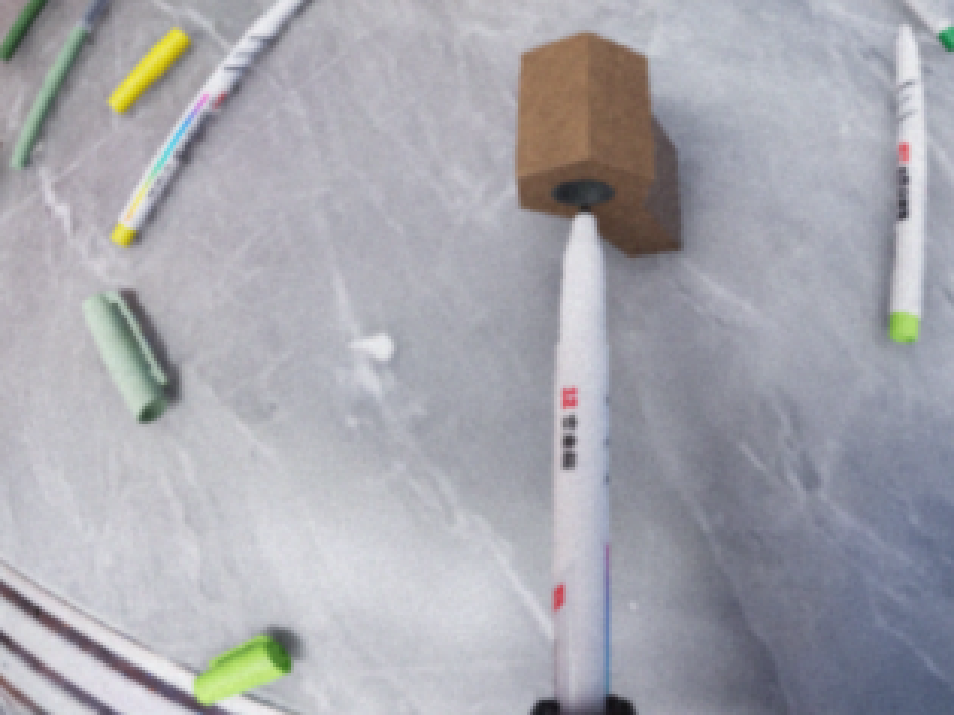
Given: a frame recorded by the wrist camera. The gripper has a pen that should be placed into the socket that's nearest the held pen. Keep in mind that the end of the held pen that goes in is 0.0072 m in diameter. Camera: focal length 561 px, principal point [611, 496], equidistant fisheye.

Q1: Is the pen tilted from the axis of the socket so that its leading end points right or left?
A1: right
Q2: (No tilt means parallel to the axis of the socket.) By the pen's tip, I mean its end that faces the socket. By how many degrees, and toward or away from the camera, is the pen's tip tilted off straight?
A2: 11 degrees, away from the camera.
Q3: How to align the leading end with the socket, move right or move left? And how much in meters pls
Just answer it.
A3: left, 0.0004 m
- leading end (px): [585, 204]
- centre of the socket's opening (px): [583, 193]
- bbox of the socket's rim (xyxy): [556, 181, 610, 204]
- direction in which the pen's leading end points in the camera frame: [0.00, -1.00, 0.10]
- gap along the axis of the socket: 0.0014 m
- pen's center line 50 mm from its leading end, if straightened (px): [589, 436]
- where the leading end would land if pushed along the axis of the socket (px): [584, 198]
